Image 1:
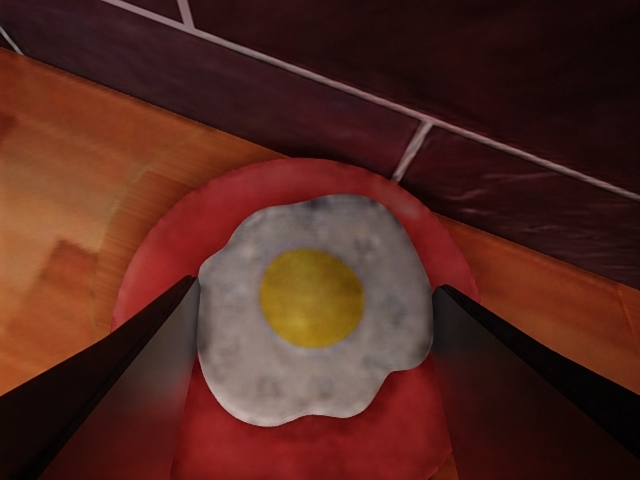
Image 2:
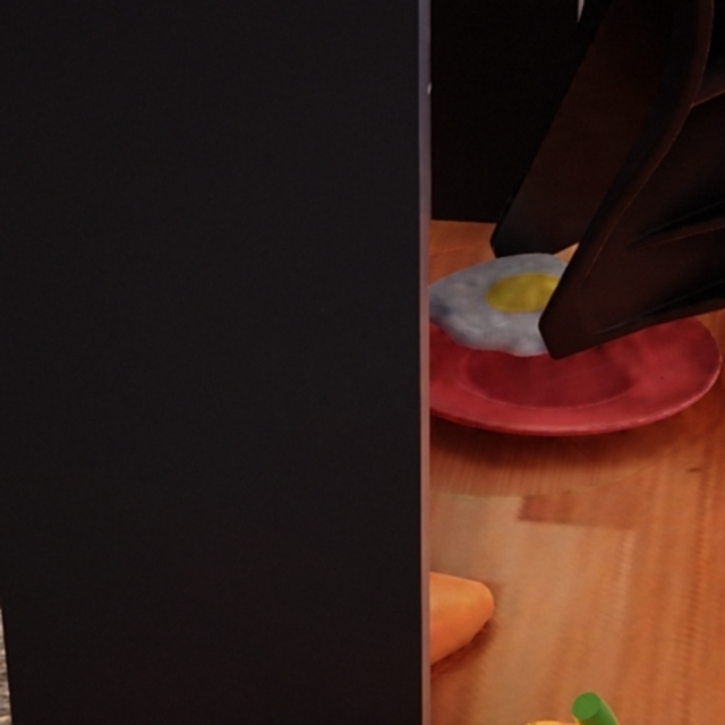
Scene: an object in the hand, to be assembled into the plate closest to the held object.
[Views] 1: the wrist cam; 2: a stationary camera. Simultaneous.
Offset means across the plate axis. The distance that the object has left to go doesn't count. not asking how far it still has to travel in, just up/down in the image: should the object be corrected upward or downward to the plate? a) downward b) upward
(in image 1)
a

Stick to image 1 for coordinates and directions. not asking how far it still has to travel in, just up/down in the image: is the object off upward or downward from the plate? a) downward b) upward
b

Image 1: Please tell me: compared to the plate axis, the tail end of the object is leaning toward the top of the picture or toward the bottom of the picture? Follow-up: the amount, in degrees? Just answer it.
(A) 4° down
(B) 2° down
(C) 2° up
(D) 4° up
D

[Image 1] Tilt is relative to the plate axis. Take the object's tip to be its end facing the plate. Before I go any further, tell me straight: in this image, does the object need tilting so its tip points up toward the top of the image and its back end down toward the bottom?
Yes

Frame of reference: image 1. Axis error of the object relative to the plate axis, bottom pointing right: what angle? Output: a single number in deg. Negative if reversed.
-1
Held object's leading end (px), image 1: (312, 303)
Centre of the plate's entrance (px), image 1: (307, 329)
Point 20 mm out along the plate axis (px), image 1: (310, 321)
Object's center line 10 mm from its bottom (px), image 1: (315, 293)
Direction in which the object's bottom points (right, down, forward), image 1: [-0.08, 0.33, 0.94]
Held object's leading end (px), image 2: (528, 314)
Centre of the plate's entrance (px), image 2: (547, 347)
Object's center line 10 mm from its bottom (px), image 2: (525, 281)
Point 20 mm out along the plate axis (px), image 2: (548, 281)
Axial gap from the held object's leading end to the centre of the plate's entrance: 10.5 mm
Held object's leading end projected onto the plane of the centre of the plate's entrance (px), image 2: (527, 348)
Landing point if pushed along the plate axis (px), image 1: (310, 308)
